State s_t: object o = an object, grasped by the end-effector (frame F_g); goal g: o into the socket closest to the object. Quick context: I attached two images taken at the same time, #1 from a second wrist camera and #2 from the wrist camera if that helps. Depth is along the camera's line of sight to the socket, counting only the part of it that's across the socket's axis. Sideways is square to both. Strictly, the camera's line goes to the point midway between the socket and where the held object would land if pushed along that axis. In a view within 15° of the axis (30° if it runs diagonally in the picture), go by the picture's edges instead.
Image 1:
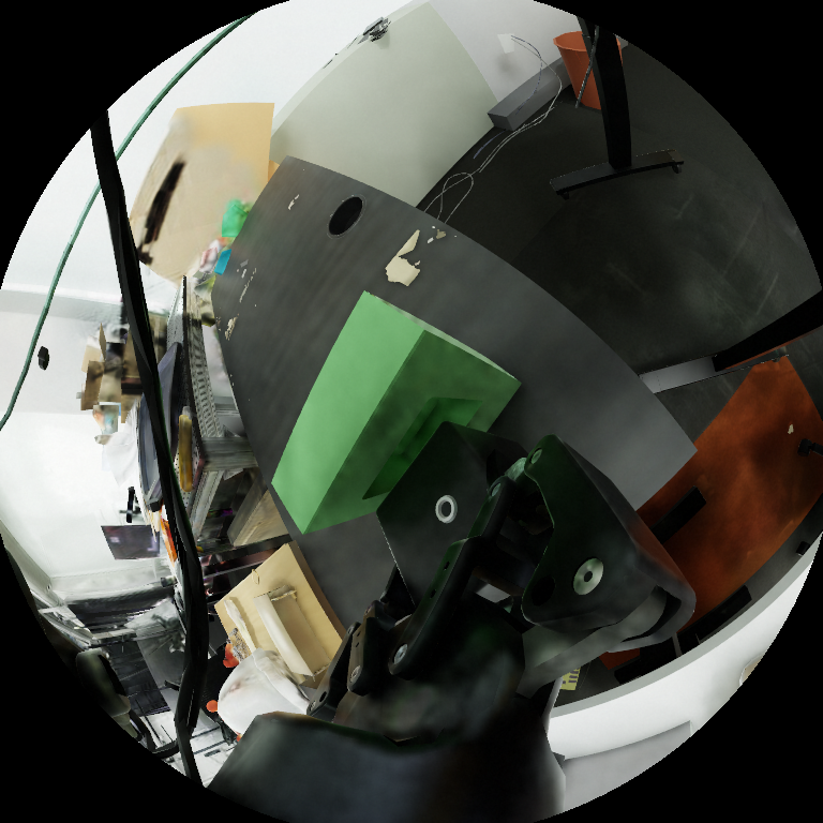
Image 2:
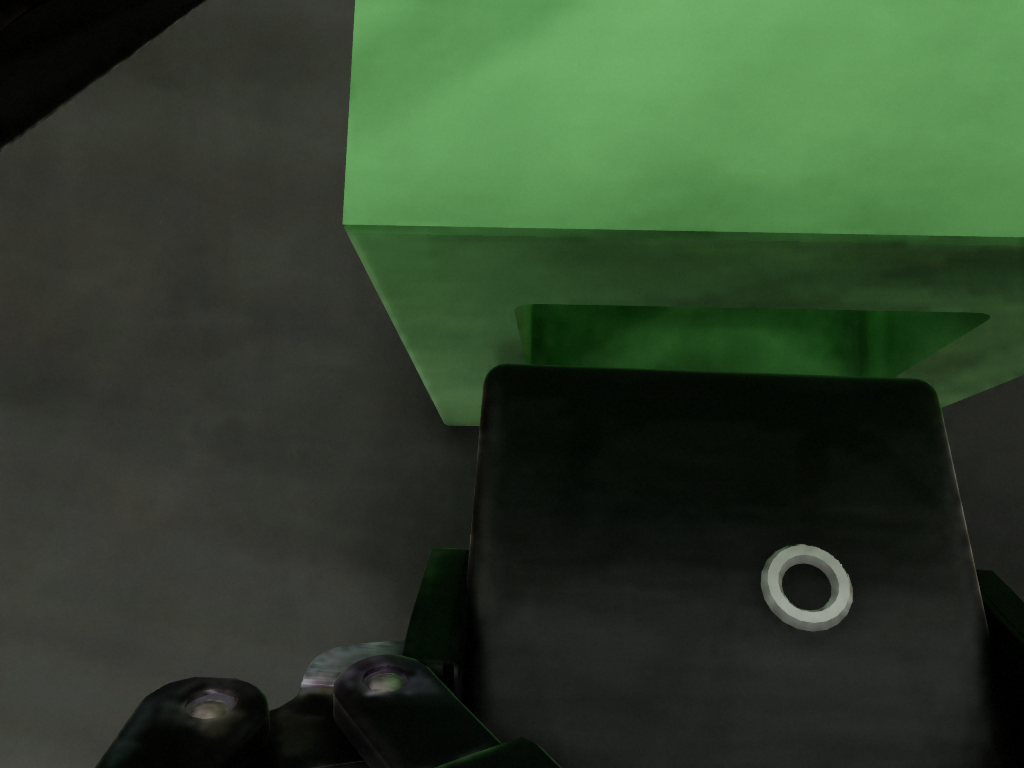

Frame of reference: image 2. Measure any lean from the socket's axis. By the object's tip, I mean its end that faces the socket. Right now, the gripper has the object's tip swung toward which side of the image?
Left
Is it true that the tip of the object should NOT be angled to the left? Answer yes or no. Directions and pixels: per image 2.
yes
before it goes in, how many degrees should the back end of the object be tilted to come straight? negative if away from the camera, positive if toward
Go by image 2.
-23°
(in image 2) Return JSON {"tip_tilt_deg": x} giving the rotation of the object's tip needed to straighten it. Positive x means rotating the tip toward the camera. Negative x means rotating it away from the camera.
{"tip_tilt_deg": 23}
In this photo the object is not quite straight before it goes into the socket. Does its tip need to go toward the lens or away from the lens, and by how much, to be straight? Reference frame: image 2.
Toward the lens, 23°
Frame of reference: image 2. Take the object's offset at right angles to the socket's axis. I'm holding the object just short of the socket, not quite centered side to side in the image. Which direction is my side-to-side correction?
Rightward.
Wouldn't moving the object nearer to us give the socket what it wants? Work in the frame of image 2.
Yes
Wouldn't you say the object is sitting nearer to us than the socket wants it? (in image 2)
No
